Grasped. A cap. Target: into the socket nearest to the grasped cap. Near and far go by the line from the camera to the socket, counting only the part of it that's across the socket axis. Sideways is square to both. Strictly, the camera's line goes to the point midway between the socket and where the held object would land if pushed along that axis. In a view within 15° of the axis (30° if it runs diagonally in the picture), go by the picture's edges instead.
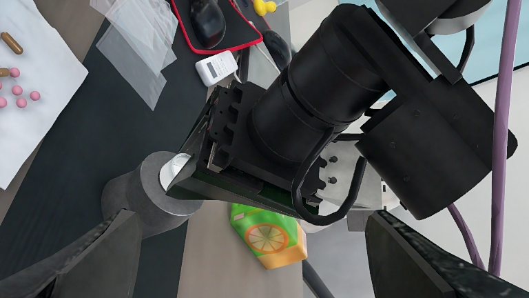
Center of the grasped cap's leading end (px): [174, 180]
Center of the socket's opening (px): [174, 182]
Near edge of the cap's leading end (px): [163, 190]
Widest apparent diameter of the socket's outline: 37 px
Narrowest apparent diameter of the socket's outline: 27 px
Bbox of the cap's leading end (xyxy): [158, 163, 190, 197]
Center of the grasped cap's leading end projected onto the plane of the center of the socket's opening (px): [169, 185]

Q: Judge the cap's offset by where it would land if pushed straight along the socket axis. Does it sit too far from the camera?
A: No.

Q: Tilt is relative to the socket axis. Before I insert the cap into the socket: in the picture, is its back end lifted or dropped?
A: Dropped

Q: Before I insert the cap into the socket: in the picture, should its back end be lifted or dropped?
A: Lifted

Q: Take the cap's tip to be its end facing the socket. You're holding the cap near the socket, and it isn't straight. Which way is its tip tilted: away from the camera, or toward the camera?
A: away

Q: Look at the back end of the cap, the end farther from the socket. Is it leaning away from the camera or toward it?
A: Toward it
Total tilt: 6°
